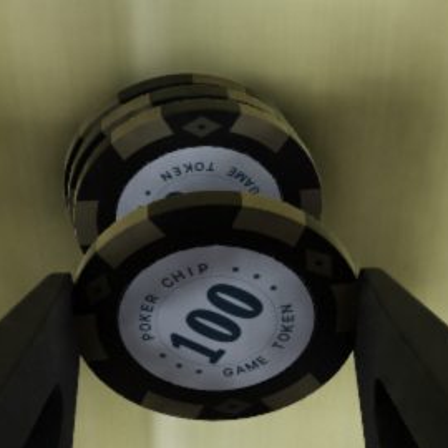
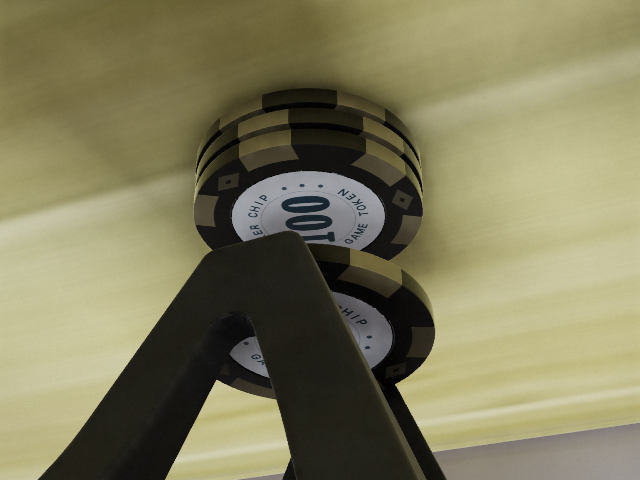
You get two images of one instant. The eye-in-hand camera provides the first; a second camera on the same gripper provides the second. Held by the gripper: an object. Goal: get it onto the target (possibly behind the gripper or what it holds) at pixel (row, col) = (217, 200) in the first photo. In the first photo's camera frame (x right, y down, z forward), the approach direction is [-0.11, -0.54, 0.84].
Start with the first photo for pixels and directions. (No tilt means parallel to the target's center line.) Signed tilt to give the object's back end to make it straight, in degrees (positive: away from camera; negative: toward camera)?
+1.5°
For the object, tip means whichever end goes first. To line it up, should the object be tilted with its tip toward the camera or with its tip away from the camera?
Tilt it 1.5° with its tip toward the camera.
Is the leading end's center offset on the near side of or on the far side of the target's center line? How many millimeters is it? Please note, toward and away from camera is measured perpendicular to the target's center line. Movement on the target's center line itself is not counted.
Far side, 0.3 mm
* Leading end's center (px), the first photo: (216, 306)
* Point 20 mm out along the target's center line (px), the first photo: (215, 303)
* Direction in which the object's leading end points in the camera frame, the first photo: [-0.01, -0.53, 0.85]
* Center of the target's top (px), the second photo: (308, 221)
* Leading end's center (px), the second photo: (307, 323)
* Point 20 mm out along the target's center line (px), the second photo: (309, 321)
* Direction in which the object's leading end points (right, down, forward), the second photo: [0.01, -0.76, 0.65]
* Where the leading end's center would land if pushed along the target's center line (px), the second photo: (307, 221)
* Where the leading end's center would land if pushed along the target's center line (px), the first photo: (200, 218)
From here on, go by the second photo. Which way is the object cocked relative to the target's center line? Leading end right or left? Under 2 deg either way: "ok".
ok
